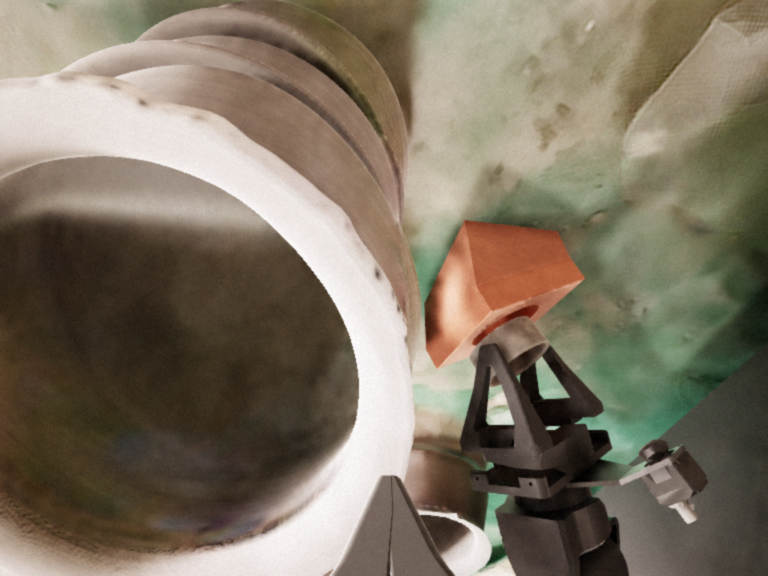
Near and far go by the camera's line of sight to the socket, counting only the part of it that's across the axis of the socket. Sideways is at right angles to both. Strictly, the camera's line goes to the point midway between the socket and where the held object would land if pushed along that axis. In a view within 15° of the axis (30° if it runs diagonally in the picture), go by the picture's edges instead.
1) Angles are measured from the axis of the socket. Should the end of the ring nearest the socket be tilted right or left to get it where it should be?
right
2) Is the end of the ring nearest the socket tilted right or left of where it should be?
left
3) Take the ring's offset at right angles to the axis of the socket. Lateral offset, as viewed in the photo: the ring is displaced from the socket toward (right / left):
Left
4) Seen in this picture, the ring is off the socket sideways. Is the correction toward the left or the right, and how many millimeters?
Toward the right, 9.9 mm
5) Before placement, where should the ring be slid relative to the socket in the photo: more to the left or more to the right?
It should be slid more to the right.
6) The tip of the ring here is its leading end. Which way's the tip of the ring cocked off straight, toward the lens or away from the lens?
Away
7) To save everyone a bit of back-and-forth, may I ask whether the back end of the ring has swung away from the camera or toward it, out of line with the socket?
Toward
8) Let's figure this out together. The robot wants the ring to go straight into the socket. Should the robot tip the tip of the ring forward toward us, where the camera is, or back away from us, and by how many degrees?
Forward toward us, 5 degrees.
